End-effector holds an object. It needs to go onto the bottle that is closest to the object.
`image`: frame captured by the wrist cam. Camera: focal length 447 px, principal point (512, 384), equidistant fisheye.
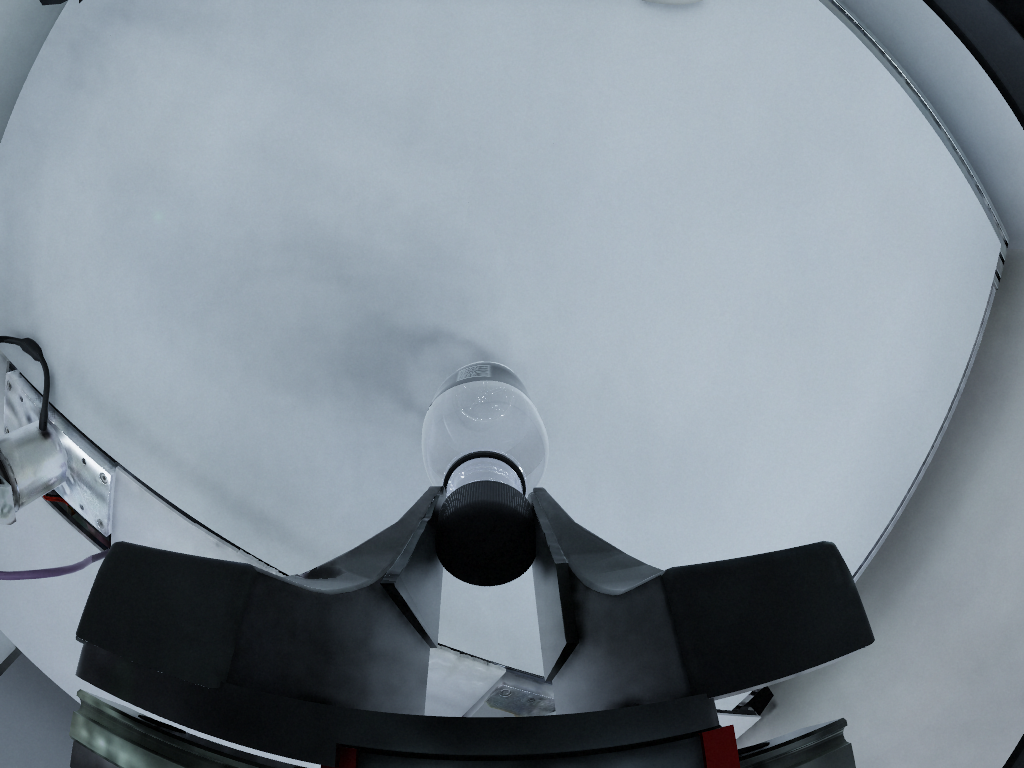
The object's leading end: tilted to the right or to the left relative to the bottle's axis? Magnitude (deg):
right, 1°
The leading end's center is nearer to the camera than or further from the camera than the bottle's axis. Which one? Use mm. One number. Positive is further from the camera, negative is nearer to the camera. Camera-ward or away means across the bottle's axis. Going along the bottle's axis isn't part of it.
-3.2
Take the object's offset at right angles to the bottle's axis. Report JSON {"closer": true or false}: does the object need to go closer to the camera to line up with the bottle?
{"closer": false}
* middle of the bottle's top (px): (484, 509)
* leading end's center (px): (486, 523)
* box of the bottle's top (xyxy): [448, 477, 521, 539]
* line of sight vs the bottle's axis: 29°
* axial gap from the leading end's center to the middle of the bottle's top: 14.4 mm
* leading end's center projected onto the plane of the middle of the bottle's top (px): (486, 501)
